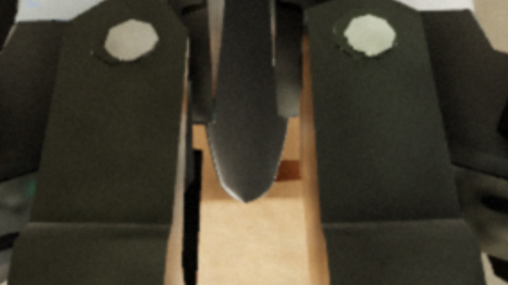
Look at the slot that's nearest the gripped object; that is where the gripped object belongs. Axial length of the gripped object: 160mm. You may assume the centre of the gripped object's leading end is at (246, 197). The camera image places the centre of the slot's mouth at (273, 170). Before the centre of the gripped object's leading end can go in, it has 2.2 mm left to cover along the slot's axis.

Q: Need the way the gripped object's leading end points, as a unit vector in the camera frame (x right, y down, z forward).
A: [0.02, 0.84, 0.55]
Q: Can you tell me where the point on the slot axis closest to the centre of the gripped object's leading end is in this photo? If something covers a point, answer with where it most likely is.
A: (272, 160)
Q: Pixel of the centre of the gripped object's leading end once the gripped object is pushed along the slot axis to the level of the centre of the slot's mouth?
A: (246, 207)
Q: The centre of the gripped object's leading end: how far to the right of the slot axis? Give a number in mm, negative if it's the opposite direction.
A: -4.3
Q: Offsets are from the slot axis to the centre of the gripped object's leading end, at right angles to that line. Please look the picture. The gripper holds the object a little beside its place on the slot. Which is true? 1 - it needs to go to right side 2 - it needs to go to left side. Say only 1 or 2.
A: 1
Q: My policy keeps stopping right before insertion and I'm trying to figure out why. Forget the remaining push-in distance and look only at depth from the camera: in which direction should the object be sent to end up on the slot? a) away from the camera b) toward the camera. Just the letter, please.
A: a
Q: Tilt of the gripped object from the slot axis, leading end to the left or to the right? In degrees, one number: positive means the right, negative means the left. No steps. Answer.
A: -1
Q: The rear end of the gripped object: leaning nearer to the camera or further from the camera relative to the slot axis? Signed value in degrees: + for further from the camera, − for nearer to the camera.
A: 0
